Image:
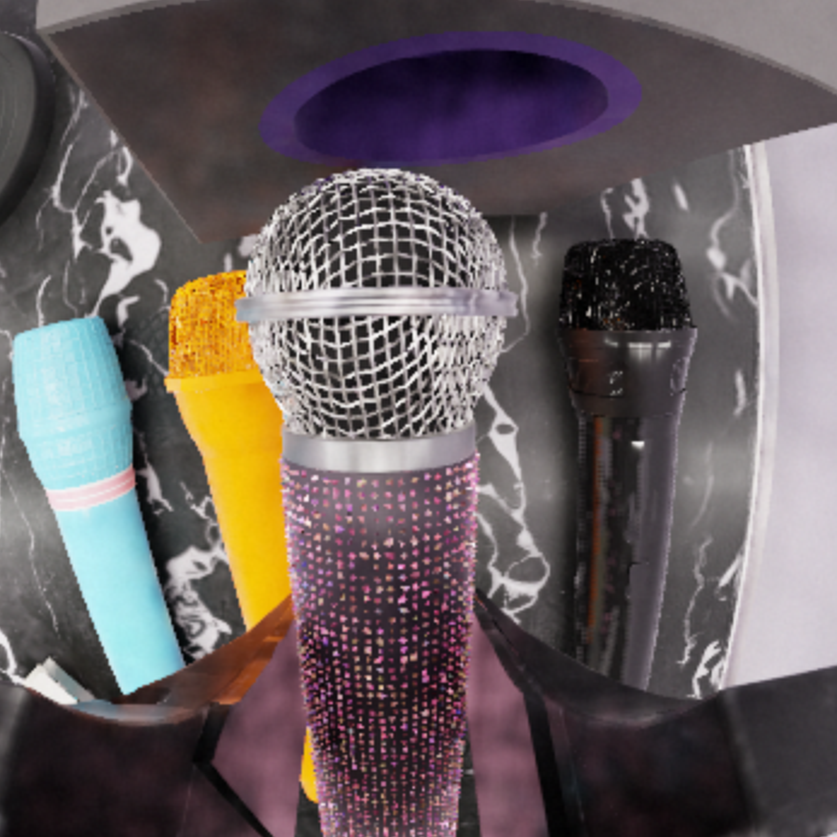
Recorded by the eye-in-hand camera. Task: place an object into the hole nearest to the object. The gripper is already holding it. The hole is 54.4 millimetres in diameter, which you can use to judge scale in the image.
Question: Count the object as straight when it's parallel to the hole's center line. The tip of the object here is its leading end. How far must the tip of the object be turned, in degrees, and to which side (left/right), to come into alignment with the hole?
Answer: 6 degrees, left
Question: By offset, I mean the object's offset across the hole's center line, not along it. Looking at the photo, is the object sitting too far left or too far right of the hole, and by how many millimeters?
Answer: Too far left, 15.0 mm
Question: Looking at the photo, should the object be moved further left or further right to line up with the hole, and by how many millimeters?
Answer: Further right, 15.0 mm
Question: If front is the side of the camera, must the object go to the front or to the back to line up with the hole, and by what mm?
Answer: To the front, 8.9 mm.
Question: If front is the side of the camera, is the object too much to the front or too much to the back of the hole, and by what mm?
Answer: Too much to the back, 8.9 mm.
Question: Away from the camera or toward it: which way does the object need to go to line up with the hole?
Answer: toward
